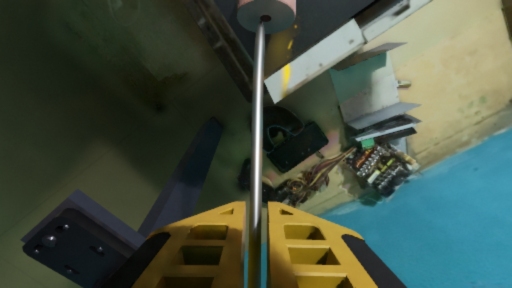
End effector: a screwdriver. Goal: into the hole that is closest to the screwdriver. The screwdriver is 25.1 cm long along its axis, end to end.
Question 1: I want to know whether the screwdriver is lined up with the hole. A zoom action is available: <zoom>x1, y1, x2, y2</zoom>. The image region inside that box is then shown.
<zoom>200, 0, 300, 100</zoom>
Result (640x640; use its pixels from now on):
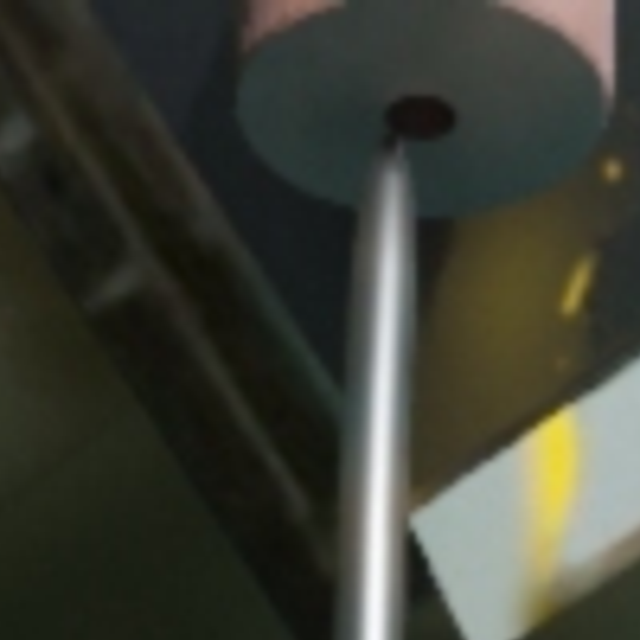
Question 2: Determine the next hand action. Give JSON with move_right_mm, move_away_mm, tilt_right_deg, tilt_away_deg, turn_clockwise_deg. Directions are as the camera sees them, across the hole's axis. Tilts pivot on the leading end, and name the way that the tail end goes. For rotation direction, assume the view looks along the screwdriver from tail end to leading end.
{"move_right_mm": 2.4, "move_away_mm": 1.6, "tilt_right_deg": -1, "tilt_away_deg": 12, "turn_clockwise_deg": 0}
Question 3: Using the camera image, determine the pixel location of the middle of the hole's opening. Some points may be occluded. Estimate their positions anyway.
(420, 118)
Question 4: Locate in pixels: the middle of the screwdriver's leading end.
(389, 139)
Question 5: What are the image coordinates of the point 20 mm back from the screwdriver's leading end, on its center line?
(384, 356)
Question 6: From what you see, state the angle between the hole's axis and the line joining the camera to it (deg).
57.9
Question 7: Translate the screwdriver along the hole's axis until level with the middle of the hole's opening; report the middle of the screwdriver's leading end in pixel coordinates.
(391, 105)
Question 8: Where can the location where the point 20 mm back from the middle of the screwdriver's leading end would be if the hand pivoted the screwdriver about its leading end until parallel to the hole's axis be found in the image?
(379, 386)
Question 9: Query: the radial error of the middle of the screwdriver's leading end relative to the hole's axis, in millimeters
3
